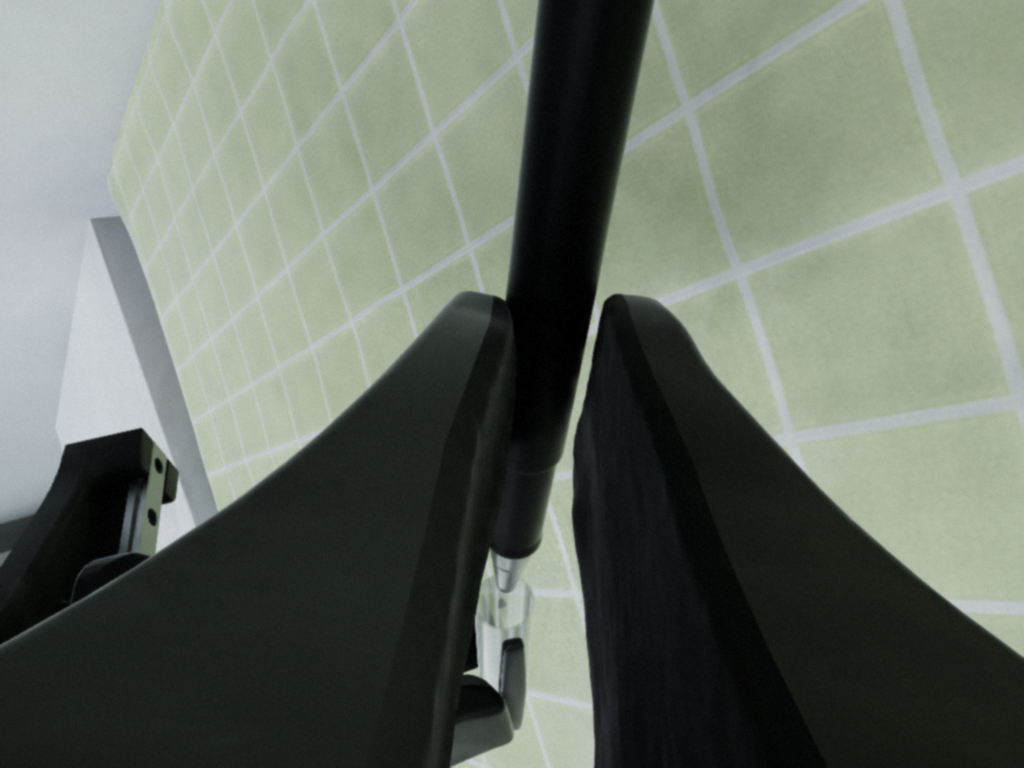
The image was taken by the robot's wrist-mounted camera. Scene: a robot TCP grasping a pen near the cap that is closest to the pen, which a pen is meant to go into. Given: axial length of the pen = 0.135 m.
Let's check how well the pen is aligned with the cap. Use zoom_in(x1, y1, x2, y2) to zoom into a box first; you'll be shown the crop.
zoom_in(410, 490, 620, 700)
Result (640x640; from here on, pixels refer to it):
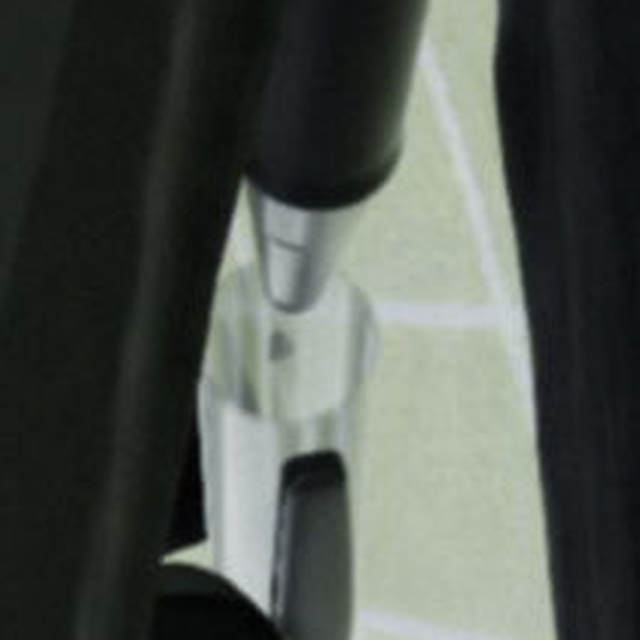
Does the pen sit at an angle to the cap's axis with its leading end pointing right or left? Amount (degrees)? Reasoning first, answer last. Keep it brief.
Leading end at x=291, y=289
20 mm back along its center line: x=323, y=83
If it were straight, that would be at x=294, y=92
The difference has a component of 29.8 px right
At about 21.37 px/mm, that's 29.8 / 21.37 = 1.4 mm
Its back end leans asin(1.4 / 20) = 4° that way, so its leading end points left
Final answer: left, 4°
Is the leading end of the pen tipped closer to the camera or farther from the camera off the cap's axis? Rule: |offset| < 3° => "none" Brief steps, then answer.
If it were straight, the pen would be seen about 26° from end-on
It's seen about 28° from end-on
Its back end leans 28 - 26 = 2° farther from the camera, so its leading end points closer to the camera
Final answer: none
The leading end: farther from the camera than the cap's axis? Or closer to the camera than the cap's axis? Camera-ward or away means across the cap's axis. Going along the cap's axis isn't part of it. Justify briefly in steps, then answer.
Leading end at x=291, y=289, cap at x=286, y=338
Gap along the axis ≈ 1.5 mm
Pushed straight in, it lands at x=291, y=302
Its miss has a component of 36.0 px farther from the camera
Scale that way ≈ 17.51 px/mm
Offset = 36.0 / 17.51 = 2.1 mm
Final answer: farther
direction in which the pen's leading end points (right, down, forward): [-0.08, 0.67, 0.73]
